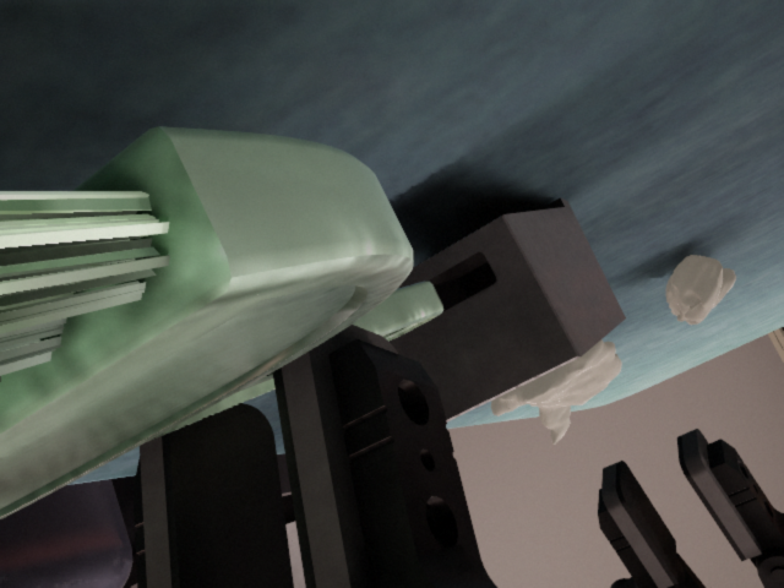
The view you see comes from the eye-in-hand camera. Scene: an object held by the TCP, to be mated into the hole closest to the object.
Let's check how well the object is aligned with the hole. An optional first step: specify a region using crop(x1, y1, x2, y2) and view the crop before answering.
crop(130, 128, 590, 588)
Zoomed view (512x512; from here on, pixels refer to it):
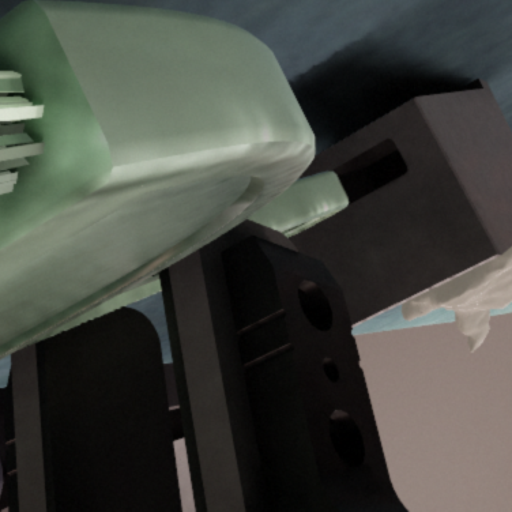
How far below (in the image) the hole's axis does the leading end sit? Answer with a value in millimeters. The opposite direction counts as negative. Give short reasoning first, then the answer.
Leading end at (315, 203), hole at (355, 178)
Gap along the axis ≈ 26.5 mm
Pushed straight in, it lands at (364, 186)
Its miss has a component of 9.8 px down in the image
Scale that way ≈ 4.82 px/mm
Offset = 9.8 / 4.82 = 2.0 mm
Final answer: 2.0
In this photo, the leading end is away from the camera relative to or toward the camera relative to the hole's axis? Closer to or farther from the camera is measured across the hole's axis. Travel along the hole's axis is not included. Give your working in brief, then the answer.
Leading end at (315, 203), hole at (355, 178)
Gap along the axis ≈ 26.5 mm
Pushed straight in, it lands at (364, 186)
Its miss has a component of 6.0 px toward the camera
Scale that way ≈ 4.51 px/mm
Offset = 6.0 / 4.51 = 1.3 mm
Final answer: toward
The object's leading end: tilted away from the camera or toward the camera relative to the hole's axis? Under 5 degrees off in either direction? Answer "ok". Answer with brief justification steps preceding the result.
Leading end at (315, 203)
50 mm back along its center line: (158, 259)
If it were straight, that would be at (174, 252)
The difference has a component of 18.4 px away from the camera
At about 6.16 px/mm, that's 18.4 / 6.16 = 3.0 mm
Its rear end leans asin(3.0 / 50) = 3° that way, so its leading end points toward the camera
Final answer: ok
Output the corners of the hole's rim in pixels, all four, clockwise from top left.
(304, 186), (391, 136), (409, 171), (321, 219)
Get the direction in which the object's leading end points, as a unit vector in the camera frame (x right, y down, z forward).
[0.46, -0.14, 0.88]
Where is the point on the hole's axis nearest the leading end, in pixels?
(305, 195)
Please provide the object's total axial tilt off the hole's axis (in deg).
3 degrees
